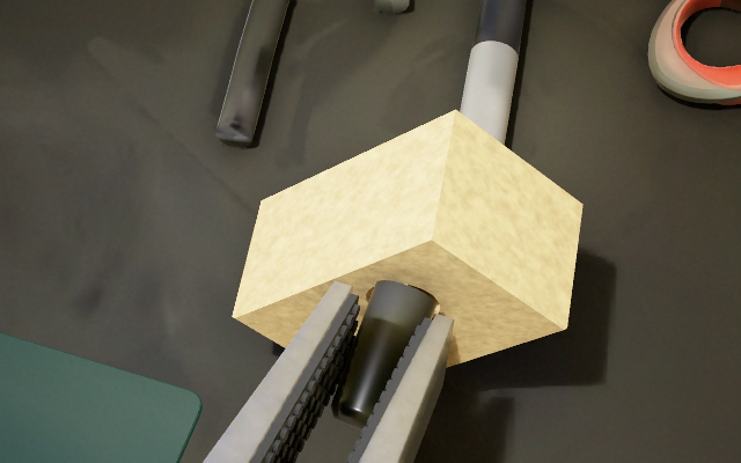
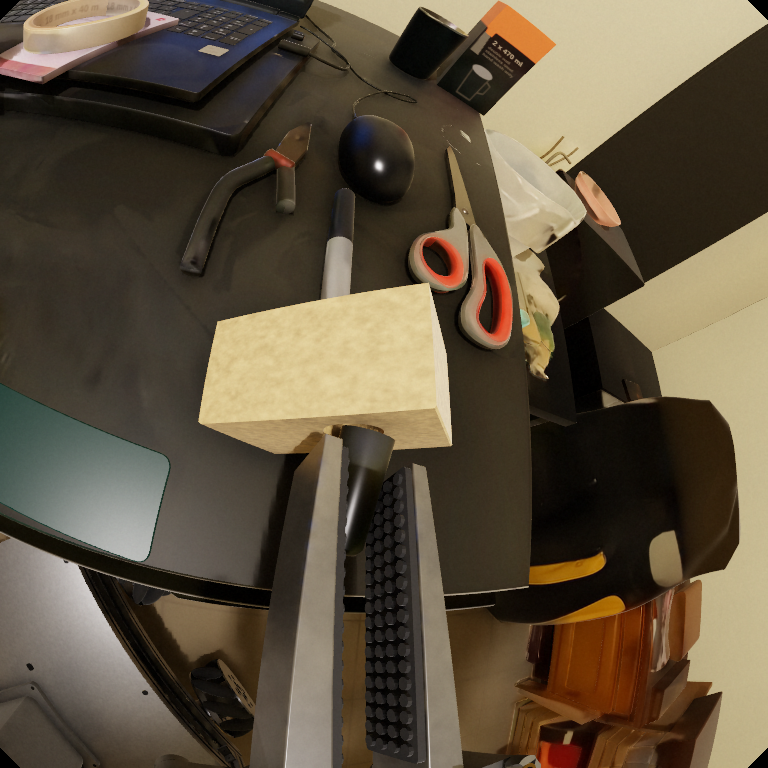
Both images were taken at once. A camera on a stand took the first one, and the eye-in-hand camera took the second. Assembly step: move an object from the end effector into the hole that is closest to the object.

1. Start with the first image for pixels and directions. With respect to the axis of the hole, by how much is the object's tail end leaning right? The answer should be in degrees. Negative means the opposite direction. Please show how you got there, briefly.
Leading end at (405, 295)
30 mm back along its center line: (361, 411)
If it were straight, that would be at (384, 408)
The difference has a component of 22.5 px left
At about 4.39 px/mm, that's 22.5 / 4.39 = 5.1 mm
Its tail end leans asin(5.1 / 30) = 10° that way, so its leading end points right
Answer: -10
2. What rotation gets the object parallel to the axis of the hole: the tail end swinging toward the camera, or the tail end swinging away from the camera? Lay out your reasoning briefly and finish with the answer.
If it were straight, the object would be seen about 60° from end-on
It's seen about 72° from end-on
Its tail end leans 72 - 60 = 12° away from the camera, so its leading end points toward the camera
Answer: toward
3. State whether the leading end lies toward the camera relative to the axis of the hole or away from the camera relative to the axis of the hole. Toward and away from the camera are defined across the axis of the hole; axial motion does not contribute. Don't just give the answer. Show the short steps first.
The first image: leading end at (405, 295), hole at (402, 302)
The second image: leading end at (368, 434), hole at (353, 431)
Let g be the gap along the axis, d the offset away from the first image's camera, and s the offset to the right in the first image
s ≈ 0.3 mm
In the first image it looks -1.9 mm out along the axis: 0.87 g + 0.49 d = -1.9
In the second image it looks 4.2 mm across the axis (right is positive): -0.52 d + 0.86 s = 4.2
Solving: g = 2.1 mm, d = -7.6 mm
Answer: toward
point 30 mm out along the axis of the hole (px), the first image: (381, 414)
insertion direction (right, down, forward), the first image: [0.17, -0.83, 0.53]
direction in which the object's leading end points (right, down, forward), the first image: [0.35, -0.87, 0.33]
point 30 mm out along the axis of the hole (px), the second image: (351, 534)
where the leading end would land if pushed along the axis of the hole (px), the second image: (368, 426)
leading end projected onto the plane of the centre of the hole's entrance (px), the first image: (407, 287)
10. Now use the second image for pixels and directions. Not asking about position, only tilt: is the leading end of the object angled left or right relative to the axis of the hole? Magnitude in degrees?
right, 14°
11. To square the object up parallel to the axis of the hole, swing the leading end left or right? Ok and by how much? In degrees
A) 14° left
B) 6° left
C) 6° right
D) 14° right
A
